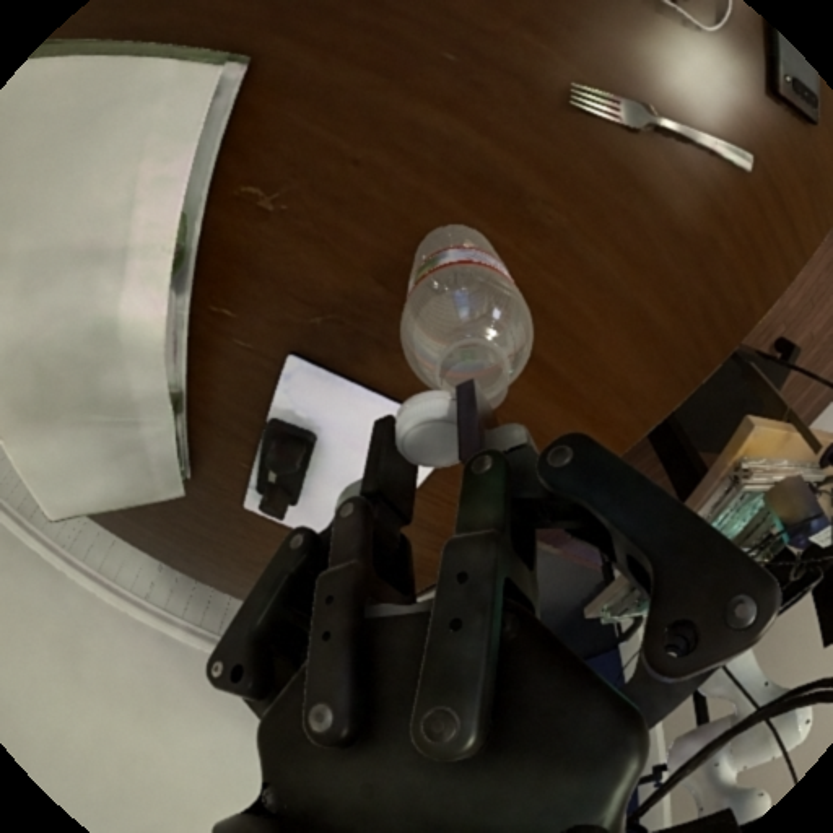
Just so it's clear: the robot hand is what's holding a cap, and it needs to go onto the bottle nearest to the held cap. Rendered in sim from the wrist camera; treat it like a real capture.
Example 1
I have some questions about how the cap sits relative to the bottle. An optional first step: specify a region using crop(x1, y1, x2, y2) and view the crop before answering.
crop(270, 270, 540, 540)
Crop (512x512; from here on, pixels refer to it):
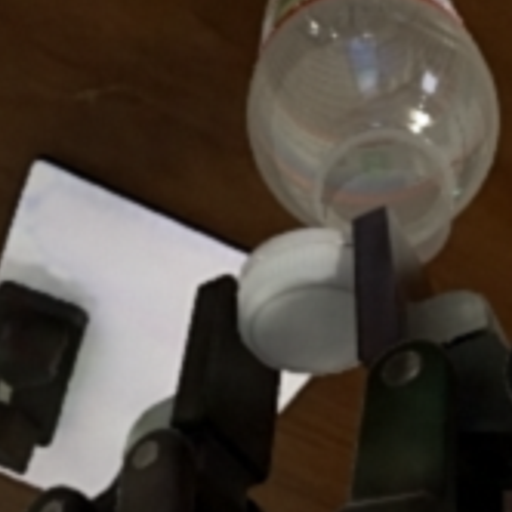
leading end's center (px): (313, 284)
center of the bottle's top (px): (388, 223)
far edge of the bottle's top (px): (389, 274)
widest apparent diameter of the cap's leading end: 151 px
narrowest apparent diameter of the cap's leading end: 106 px
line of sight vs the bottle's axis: 34.2°
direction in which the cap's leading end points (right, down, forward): [-0.01, -0.71, 0.71]
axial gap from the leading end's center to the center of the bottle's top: 8.0 mm
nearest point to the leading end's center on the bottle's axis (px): (392, 248)
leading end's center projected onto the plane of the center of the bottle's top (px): (314, 259)
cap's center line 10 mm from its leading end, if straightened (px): (312, 319)
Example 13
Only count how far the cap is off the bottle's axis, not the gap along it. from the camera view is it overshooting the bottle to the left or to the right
to the left
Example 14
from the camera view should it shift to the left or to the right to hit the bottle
to the right
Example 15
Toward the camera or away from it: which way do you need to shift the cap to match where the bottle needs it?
Toward
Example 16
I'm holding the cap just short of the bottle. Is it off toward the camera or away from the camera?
It's off away from the camera.
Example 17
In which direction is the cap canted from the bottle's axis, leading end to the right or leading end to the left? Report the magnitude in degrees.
3.0° left
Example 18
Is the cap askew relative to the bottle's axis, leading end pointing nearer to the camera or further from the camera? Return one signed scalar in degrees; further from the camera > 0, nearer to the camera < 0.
-7.0
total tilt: 7.6°
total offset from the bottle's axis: 16.7 mm
